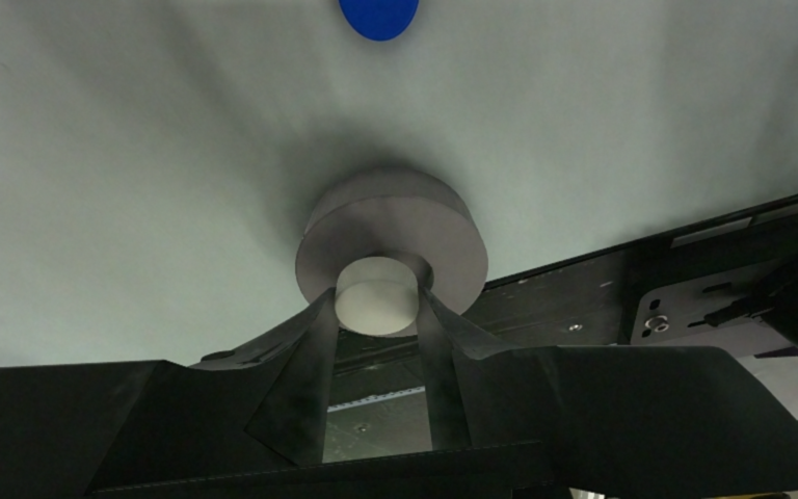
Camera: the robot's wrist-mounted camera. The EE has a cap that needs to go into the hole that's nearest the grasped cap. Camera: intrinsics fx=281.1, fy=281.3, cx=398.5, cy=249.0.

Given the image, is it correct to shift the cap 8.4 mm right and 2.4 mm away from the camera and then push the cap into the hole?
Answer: Yes. It's already straight, so go ahead.
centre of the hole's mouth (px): (392, 281)
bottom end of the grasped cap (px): (377, 287)
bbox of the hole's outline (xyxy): [351, 248, 433, 308]
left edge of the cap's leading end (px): (337, 287)
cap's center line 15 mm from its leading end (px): (377, 309)
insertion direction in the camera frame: [-0.04, -0.61, 0.79]
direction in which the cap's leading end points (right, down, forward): [-0.04, -0.61, 0.79]

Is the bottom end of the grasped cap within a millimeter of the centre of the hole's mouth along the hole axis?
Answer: no
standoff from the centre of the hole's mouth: 7.1 mm
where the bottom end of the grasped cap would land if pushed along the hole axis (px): (377, 278)
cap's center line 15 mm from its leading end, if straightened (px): (376, 309)
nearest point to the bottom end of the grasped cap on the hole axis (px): (393, 290)
